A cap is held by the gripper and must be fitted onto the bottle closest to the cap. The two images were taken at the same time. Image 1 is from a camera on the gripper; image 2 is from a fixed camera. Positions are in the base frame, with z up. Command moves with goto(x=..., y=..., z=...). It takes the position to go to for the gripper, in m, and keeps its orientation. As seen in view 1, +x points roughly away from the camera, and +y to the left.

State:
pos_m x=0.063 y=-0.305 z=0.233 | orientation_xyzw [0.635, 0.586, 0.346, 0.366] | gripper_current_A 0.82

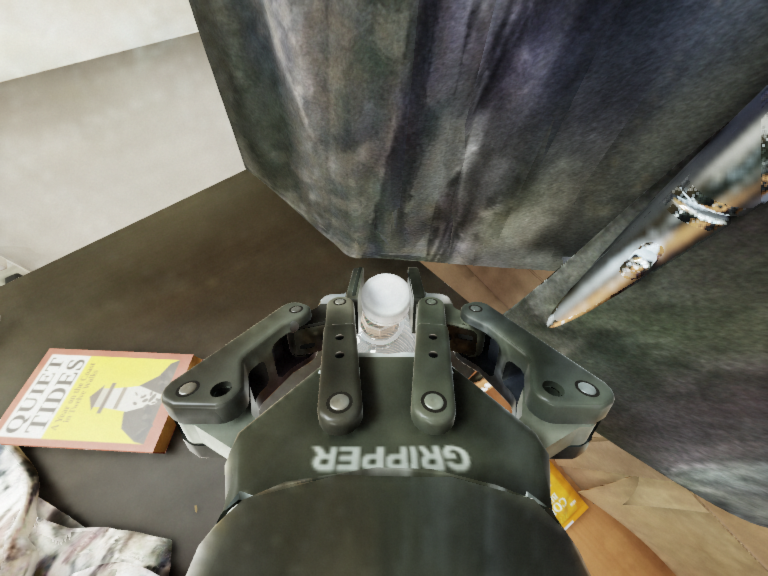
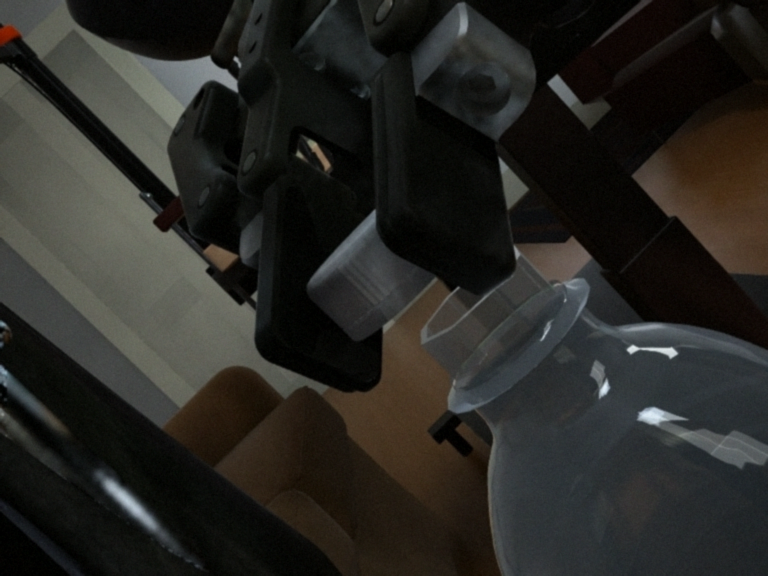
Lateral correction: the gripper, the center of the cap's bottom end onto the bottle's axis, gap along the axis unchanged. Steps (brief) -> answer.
Now at x=0.063 y=-0.305 z=0.233
Move by x=-0.002 y=0.004 z=0.000
x: 0.063 - 0.002 = 0.061
y: -0.305 + 0.004 = -0.301
z: 0.233 + 0.000 = 0.233
Final answer: goto(x=0.061, y=-0.301, z=0.233)
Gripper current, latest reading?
0.82 A
